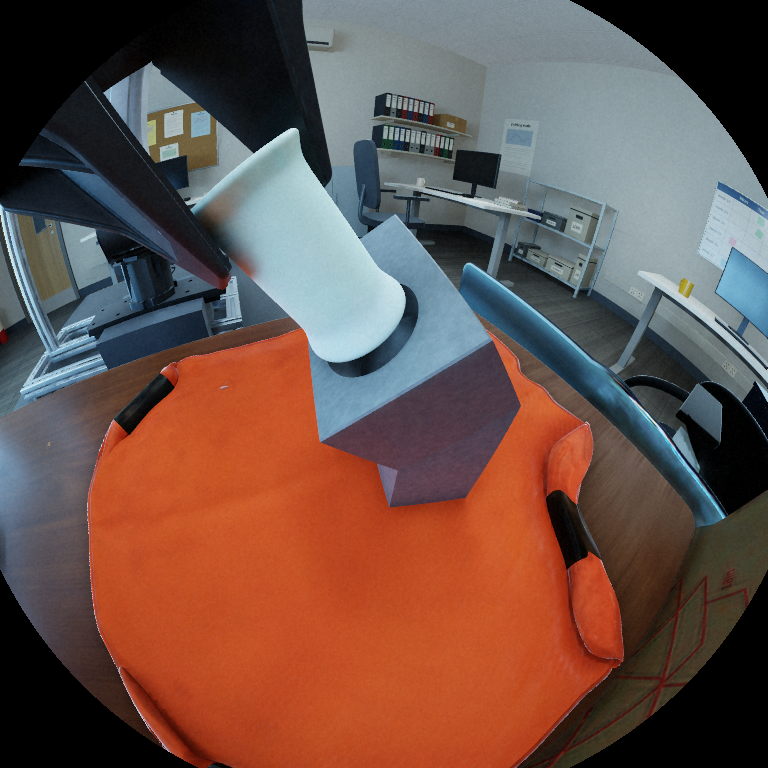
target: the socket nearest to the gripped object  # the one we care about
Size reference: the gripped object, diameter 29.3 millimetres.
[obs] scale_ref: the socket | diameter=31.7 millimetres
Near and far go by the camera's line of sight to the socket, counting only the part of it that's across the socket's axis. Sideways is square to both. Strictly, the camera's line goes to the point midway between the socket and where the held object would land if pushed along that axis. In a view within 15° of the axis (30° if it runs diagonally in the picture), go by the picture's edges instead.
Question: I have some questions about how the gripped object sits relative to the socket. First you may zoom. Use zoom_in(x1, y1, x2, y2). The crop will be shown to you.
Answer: zoom_in(110, 30, 440, 360)
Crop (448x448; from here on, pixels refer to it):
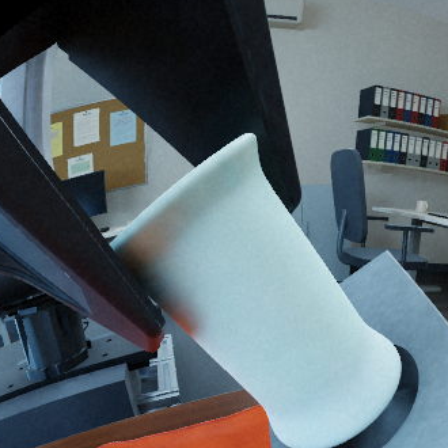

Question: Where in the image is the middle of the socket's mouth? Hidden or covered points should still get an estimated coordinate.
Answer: (350, 402)

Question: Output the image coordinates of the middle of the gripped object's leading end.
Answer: (335, 390)

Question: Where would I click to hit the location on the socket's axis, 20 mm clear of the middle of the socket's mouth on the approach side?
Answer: (285, 342)

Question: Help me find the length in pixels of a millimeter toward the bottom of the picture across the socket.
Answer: 4.8

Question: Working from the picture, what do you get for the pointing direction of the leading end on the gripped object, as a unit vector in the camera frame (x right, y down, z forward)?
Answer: [0.44, 0.46, 0.77]

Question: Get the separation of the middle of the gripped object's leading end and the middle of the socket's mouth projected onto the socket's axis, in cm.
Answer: 0.45

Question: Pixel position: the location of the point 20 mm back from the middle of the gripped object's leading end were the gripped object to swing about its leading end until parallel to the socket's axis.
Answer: (266, 328)

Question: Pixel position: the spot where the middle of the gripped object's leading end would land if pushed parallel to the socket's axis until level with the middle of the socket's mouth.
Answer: (348, 402)

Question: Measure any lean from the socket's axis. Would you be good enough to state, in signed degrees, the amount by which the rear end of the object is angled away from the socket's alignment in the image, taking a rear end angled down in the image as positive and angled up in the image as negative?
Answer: -6°

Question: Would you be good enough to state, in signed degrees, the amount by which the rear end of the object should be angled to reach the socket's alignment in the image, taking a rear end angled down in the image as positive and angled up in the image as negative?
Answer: +6°

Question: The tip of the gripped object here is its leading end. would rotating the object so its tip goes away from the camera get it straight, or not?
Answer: no

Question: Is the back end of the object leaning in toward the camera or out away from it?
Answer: toward
